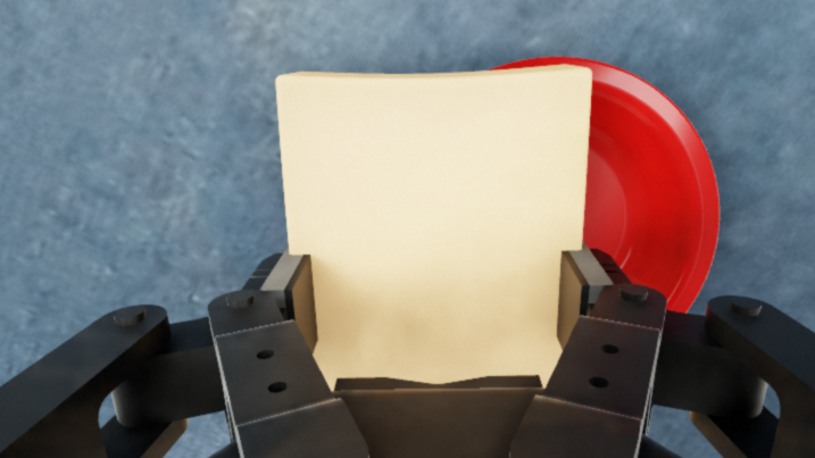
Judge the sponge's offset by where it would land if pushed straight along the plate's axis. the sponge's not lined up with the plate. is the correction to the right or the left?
to the right
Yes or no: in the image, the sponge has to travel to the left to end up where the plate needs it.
No
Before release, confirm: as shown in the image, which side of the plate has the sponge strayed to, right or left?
Left
